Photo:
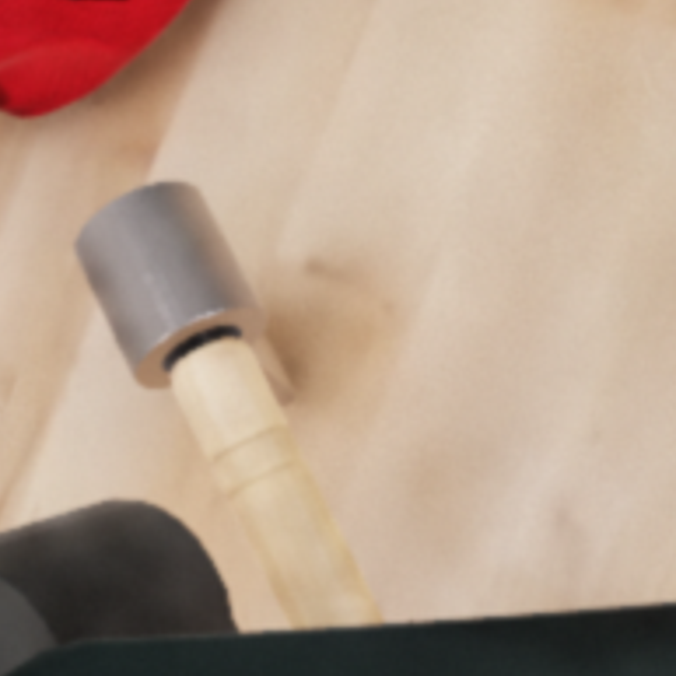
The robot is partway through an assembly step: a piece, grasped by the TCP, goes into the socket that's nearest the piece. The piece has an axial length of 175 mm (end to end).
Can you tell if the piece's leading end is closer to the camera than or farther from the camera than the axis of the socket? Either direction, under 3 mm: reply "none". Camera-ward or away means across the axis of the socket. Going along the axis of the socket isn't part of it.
closer
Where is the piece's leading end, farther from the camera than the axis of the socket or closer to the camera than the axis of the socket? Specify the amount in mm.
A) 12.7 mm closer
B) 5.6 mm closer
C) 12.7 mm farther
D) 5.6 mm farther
A
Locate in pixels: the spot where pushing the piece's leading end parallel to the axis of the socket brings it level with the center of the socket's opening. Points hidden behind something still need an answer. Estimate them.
(191, 328)
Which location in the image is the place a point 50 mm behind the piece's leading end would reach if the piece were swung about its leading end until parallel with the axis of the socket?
(319, 584)
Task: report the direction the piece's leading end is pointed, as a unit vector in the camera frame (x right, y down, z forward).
[-0.45, -0.89, 0.04]
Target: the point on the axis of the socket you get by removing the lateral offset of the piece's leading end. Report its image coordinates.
(212, 371)
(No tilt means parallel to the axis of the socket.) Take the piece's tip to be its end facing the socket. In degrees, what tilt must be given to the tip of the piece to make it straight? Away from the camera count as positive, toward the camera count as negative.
+11°
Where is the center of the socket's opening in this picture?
(202, 349)
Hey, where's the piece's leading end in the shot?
(202, 350)
